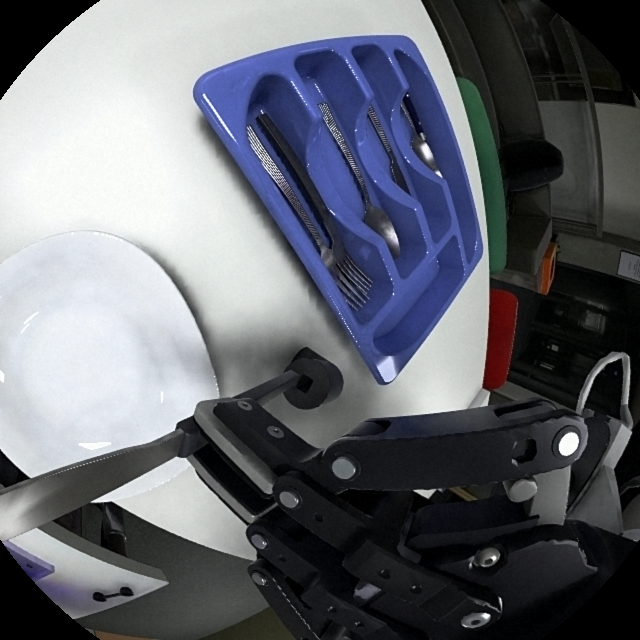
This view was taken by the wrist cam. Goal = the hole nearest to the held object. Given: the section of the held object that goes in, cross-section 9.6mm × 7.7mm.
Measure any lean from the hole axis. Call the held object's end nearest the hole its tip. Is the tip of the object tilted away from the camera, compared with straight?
Yes

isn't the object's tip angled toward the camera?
no

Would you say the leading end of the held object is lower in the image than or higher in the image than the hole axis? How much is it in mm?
5.1 mm higher

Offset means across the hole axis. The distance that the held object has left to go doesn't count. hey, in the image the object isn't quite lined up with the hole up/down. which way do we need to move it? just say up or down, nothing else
down

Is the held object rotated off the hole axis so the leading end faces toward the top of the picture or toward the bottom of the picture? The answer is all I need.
up

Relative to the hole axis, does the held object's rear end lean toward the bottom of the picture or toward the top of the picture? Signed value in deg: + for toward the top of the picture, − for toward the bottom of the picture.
-11

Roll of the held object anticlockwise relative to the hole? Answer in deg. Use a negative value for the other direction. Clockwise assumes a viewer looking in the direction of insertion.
0

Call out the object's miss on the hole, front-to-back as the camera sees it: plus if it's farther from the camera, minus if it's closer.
+1.5 mm

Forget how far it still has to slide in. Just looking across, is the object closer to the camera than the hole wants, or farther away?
farther away

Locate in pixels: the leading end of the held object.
(292, 377)

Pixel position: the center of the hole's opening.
(304, 383)

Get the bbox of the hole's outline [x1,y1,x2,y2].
[295, 373, 314, 394]

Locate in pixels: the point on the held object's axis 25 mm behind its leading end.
(279, 385)

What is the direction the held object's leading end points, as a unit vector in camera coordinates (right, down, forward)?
[0.23, 0.01, 0.97]

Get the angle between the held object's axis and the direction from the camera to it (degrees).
22

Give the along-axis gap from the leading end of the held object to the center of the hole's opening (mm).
18.9

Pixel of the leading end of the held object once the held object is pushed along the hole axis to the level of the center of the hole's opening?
(302, 377)
